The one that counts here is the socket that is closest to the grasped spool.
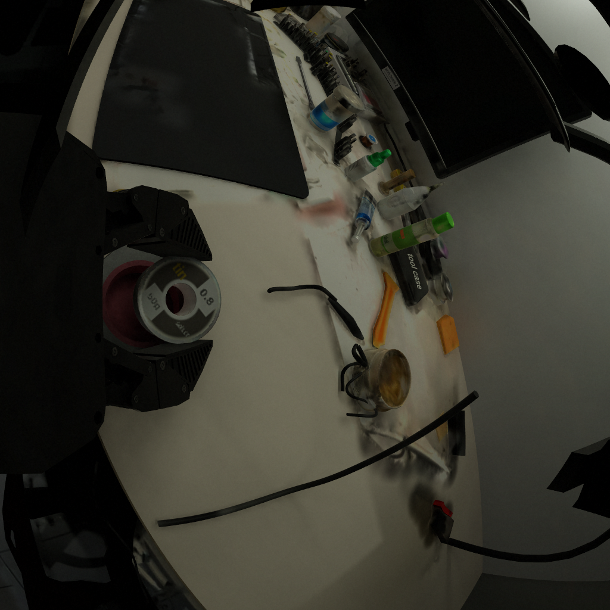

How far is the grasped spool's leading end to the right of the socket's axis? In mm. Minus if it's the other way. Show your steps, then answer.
Bottom at [170, 299], socket at [143, 302]
Gap along the axis ≈ 10.4 mm
Pushed straight in, it lands at [167, 303]
Its miss has a component of 24.0 px right
Scale that way ≈ 1.28 px/mm
Offset = 24.0 / 1.28 = 18.8 mm
Answer: 18.8
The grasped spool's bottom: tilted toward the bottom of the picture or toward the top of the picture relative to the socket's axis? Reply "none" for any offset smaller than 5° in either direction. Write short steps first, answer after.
Bottom at [170, 299]
30 mm back along its center line: [181, 300]
If it were straight, that would be at [181, 289]
The difference has a component of 10.8 px toward the bottom of the picture
At about 1.51 px/mm, that's 10.8 / 1.51 = 7.2 mm
Its upper end leans asin(7.2 / 30) = 14° that way, so its bottom points toward the top of the picture
Answer: Up
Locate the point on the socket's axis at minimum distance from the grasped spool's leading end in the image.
[145, 299]
